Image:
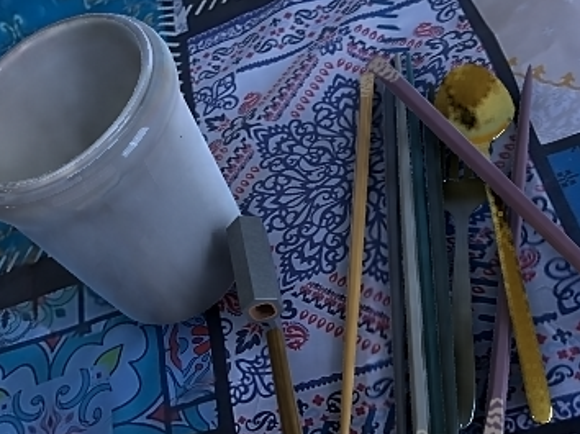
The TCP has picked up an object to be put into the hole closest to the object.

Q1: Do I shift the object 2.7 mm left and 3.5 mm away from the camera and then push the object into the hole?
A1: Not yet. That move goes the wrong way. Tilt the object's tail end 11° away from the camera, pivoting on its leading end. Shift the object 2.7 mm left and 3.5 mm toward the camera. Then slide it straight in.
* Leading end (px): [274, 333]
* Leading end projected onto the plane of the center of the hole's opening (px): [270, 315]
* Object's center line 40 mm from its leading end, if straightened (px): [291, 418]
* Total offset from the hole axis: 4.4 mm
